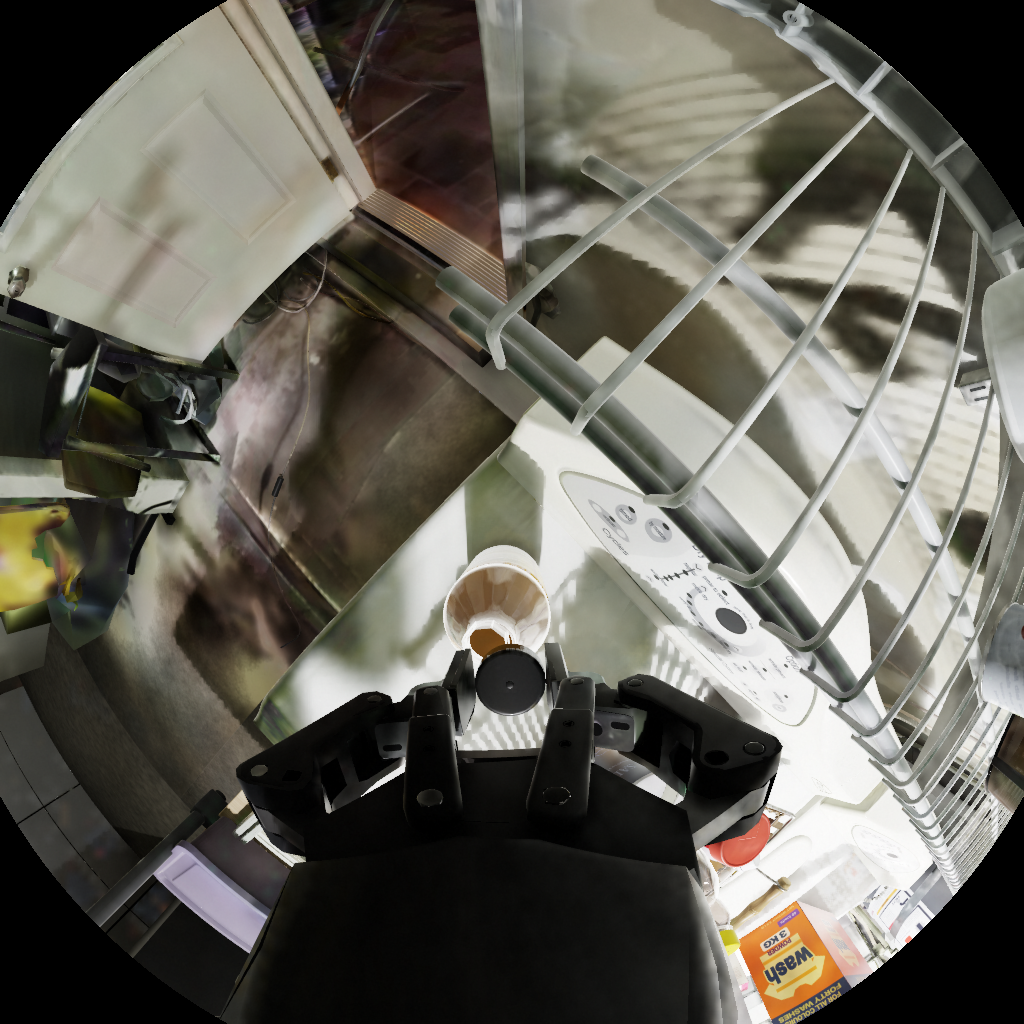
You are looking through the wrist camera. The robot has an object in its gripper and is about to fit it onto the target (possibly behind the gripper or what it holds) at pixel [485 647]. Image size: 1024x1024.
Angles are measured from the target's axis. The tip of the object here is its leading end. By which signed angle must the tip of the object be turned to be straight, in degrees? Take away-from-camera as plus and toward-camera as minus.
-9.3°
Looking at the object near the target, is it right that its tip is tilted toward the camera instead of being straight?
No
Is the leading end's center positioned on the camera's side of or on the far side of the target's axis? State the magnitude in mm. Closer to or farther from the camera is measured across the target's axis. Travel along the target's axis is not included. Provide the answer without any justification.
0.5 mm to the far side
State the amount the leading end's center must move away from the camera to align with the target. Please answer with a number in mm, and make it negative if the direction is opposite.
-0.5
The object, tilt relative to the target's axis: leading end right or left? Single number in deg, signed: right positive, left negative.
2.6
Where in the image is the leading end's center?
(511, 676)
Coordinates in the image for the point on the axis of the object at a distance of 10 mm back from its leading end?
(509, 682)
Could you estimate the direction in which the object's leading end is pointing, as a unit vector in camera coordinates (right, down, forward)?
[0.05, 0.14, 0.99]
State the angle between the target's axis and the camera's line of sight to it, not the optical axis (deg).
21.8
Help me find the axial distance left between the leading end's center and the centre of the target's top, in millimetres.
27.3
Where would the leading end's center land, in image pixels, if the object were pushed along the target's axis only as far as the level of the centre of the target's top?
(513, 653)
